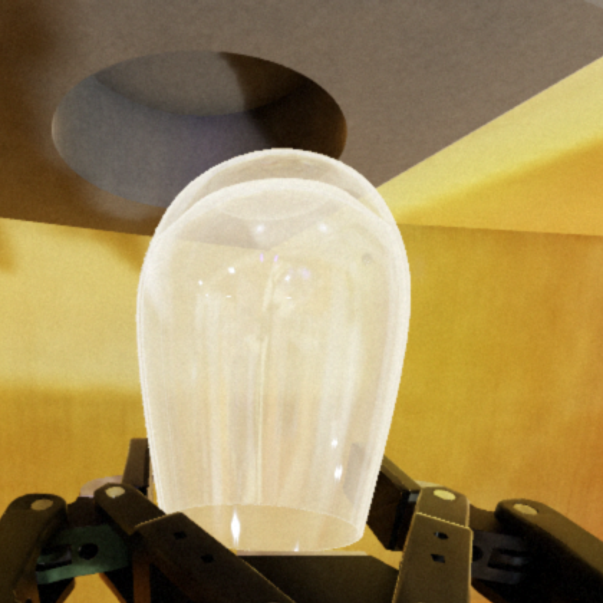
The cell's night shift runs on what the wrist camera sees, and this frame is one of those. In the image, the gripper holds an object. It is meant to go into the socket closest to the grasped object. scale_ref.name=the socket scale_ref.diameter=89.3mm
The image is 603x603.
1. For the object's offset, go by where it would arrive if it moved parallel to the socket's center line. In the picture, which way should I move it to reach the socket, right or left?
left
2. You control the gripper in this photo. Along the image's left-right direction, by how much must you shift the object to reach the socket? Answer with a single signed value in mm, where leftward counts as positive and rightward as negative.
+23.3 mm
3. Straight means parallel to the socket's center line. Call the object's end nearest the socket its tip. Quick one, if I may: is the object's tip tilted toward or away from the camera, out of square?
Away
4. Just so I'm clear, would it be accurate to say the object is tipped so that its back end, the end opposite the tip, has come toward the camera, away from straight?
Yes
